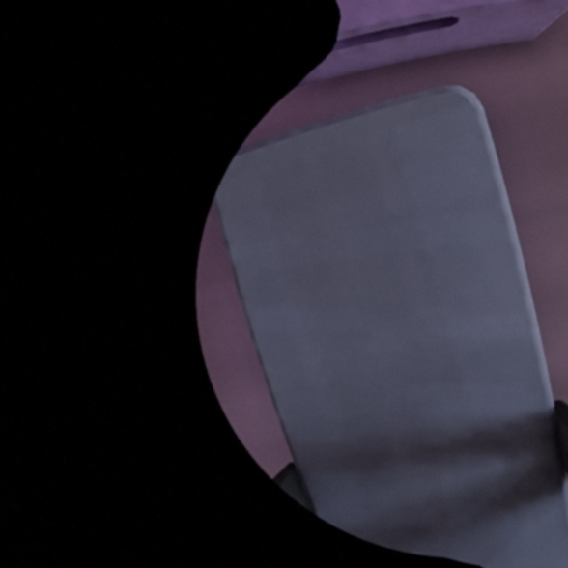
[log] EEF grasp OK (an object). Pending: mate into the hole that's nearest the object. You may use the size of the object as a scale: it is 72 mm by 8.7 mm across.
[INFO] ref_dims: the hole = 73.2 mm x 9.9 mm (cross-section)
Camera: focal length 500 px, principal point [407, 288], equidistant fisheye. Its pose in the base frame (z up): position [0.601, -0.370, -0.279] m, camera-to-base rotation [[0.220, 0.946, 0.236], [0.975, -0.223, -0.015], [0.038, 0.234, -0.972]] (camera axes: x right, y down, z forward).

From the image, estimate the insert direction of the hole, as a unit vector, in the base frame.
[-1.00, 0.00, 0.00]
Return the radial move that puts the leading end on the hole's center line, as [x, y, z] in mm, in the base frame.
[0.0, -0.3, 0.0]
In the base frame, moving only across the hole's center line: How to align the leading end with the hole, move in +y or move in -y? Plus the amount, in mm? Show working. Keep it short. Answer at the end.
Move right ≈ -0.3 mm, along [0.00, 1.00, -0.08]
Move away from the camera ≈ 0.0 mm, along [0.00, -0.08, -1.00]
y: -0.3 × 1.0 + 0.0 × -0.08 = -0.3 mm
So: -y, 0.3 mm
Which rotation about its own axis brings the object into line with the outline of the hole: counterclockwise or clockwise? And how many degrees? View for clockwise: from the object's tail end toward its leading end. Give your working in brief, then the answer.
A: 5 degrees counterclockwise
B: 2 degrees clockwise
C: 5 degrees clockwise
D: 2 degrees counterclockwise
Across its leading end, its midline runs from [218, 157] to [459, 83]
Matched to the hole, that would run from [214, 156] to [459, 86]
So it's rolled about 5° counterclockwise
So: C
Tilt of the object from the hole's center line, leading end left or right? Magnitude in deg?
Left, 1 degree
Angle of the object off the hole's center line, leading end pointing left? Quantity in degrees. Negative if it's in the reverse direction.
1
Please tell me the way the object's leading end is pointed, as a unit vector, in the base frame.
[-0.99, -0.03, -0.12]
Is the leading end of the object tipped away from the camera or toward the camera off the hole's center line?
Away
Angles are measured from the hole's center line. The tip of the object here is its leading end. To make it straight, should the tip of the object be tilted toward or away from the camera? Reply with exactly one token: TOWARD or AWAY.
TOWARD
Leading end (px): [333, 118]
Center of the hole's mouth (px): [316, 50]
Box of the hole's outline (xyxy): [183, 18, 460, 92]
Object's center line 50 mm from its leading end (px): [385, 310]
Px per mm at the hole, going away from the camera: 1.0
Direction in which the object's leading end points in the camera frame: [-0.26, -0.96, -0.12]
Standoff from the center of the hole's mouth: 18.2 mm
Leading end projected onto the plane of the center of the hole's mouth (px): [317, 50]
